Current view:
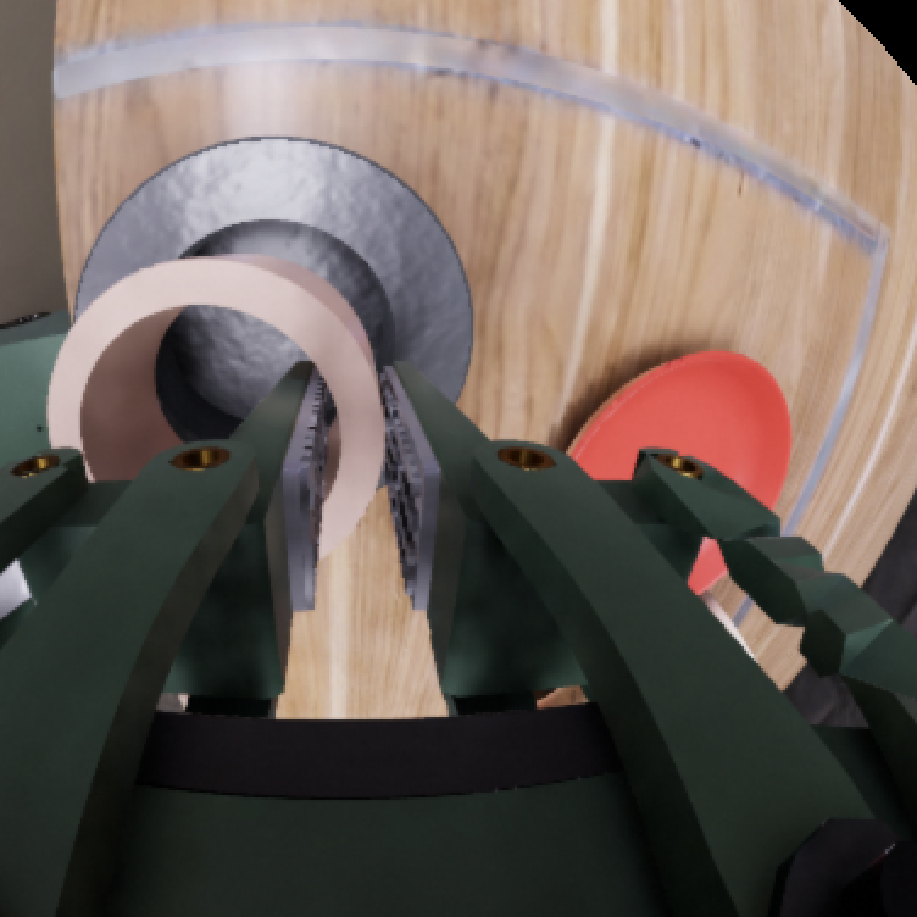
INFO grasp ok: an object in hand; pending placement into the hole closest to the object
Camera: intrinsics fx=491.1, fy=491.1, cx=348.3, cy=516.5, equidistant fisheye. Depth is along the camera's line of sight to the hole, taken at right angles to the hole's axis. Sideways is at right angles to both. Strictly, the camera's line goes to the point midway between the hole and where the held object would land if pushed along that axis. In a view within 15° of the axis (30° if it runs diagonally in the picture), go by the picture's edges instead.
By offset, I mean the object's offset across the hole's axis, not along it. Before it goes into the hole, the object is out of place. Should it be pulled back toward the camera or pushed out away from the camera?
Pulled back
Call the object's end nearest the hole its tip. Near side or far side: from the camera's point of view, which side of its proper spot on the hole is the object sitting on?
Far side
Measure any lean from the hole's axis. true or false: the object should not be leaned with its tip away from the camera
true
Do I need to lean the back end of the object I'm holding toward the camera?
No.
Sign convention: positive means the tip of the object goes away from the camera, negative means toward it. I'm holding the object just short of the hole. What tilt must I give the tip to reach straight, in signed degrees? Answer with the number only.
-3
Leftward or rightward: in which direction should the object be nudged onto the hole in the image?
Rightward
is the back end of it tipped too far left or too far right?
left
